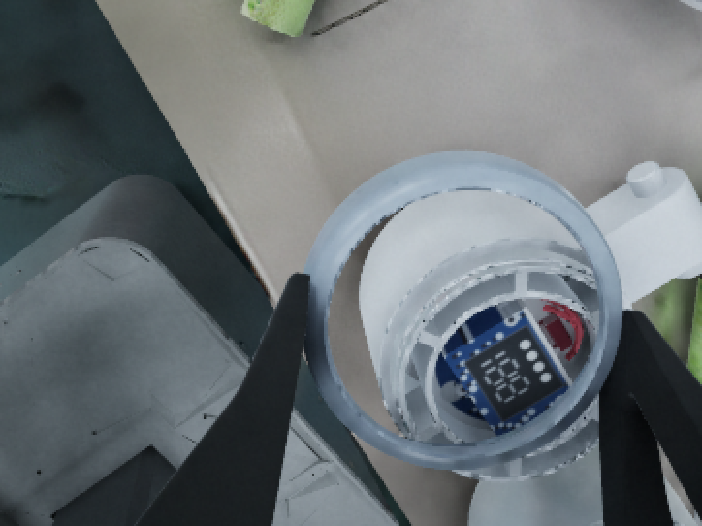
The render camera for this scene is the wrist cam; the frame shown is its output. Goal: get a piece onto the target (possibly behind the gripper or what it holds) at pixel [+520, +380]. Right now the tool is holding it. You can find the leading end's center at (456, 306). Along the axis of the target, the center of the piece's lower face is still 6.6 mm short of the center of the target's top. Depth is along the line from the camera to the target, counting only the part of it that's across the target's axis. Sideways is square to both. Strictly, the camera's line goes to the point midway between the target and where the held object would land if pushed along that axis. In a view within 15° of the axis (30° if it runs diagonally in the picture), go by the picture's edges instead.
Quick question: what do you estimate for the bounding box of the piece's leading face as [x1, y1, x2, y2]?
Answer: [299, 150, 610, 450]
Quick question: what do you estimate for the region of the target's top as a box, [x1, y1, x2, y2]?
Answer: [398, 266, 638, 482]
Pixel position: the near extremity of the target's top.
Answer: (468, 282)
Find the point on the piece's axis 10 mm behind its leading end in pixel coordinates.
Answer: (466, 324)
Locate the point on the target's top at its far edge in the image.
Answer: (566, 468)
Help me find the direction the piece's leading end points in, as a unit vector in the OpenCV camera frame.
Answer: [-0.07, -0.21, 0.98]
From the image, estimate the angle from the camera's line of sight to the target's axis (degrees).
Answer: 35.3°
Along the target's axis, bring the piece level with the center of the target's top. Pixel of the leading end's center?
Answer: (449, 291)
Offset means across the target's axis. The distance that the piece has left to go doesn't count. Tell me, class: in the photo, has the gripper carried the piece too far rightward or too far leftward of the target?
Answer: It has carried it too far leftward.
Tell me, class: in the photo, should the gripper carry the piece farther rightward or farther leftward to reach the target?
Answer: It should carry it farther rightward.
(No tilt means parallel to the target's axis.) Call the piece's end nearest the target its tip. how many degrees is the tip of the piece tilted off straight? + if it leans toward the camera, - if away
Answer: -7.9°
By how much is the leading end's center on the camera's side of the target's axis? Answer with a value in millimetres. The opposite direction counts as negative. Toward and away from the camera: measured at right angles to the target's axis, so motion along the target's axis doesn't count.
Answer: 26.0
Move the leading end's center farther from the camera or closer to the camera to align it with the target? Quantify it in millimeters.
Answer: farther, 26.0 mm
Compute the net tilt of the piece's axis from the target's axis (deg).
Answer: 7.9°
